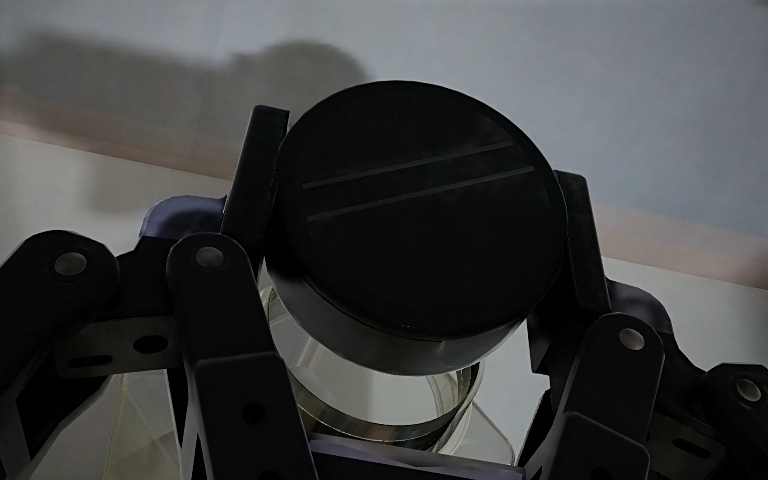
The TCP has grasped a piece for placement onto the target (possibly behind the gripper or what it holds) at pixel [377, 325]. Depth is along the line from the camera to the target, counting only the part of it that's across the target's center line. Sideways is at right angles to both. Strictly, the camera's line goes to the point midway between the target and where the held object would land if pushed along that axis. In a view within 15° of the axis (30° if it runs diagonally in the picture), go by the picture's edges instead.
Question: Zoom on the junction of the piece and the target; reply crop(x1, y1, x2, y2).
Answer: crop(160, 50, 590, 480)
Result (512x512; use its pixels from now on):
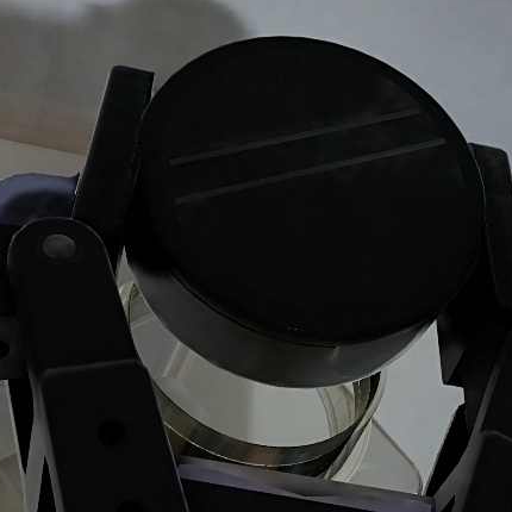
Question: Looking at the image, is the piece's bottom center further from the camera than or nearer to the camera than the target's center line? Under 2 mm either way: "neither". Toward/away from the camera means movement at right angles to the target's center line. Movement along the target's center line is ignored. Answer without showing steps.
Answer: Further
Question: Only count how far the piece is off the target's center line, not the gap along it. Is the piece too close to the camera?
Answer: No.
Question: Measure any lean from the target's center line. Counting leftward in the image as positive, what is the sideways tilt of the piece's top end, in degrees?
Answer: 2°
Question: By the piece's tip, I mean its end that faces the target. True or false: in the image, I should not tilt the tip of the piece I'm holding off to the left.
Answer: False
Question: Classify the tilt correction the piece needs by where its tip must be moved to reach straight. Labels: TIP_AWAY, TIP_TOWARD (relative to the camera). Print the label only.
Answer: TIP_TOWARD
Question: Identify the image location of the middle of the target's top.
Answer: (259, 328)
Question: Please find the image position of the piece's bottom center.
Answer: (287, 235)
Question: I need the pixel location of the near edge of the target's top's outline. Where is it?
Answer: (204, 435)
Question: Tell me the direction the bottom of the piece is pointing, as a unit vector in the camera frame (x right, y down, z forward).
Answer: [-0.21, 0.52, 0.83]
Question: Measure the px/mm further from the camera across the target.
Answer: 4.3
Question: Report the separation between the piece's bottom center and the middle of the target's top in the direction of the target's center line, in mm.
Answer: 17
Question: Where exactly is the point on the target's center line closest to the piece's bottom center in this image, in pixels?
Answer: (291, 268)
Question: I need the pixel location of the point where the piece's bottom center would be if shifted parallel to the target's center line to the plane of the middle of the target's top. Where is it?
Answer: (256, 296)
